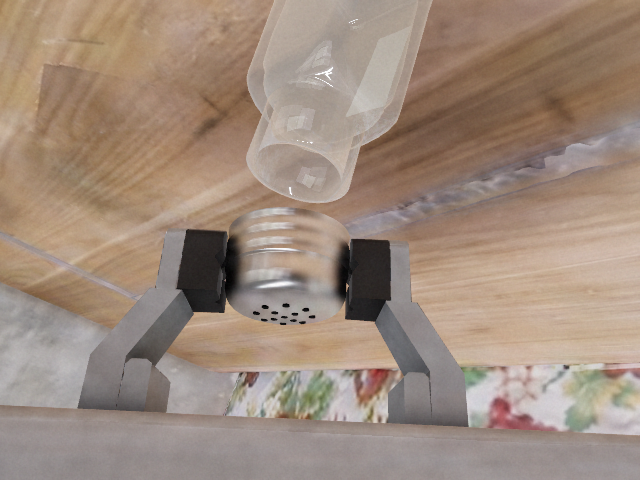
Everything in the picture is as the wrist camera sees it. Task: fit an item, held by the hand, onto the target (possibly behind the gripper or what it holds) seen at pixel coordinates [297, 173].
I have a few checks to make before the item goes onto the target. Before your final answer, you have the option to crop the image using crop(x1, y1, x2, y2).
crop(170, 50, 500, 380)
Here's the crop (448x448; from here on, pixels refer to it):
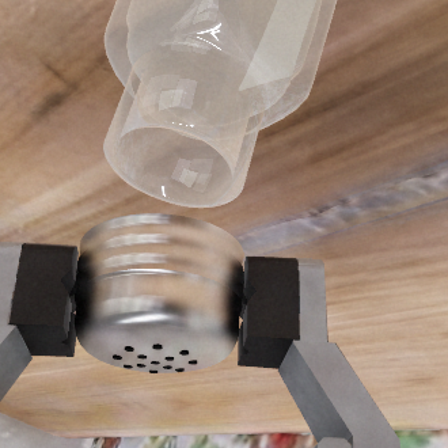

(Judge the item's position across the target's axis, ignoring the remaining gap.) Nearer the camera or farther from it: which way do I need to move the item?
Nearer the camera.

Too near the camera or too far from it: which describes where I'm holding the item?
Too far from it.

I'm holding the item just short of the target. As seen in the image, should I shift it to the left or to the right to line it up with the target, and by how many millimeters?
To the left, 3.2 mm

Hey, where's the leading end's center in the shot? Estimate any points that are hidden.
(162, 255)

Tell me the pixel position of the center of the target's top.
(173, 167)

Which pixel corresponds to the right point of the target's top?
(243, 189)

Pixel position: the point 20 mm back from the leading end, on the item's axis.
(155, 350)

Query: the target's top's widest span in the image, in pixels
146 px

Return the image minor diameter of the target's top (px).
80 px

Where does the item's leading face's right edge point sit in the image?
(241, 264)

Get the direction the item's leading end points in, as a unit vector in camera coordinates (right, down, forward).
[0.03, -0.89, 0.45]

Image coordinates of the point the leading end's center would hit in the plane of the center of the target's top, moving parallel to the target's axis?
(185, 179)

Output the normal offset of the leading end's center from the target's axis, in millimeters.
4.6 mm
